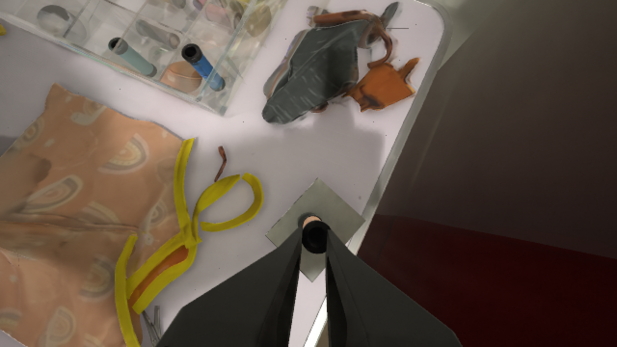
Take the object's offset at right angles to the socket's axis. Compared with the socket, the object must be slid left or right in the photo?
Left

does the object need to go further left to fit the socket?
yes

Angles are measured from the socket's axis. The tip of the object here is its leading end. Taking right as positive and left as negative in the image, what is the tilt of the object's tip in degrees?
-1.8°

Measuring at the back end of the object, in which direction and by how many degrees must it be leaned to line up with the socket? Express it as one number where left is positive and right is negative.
+1.8°

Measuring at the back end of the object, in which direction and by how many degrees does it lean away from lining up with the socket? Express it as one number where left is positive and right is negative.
-1.8°
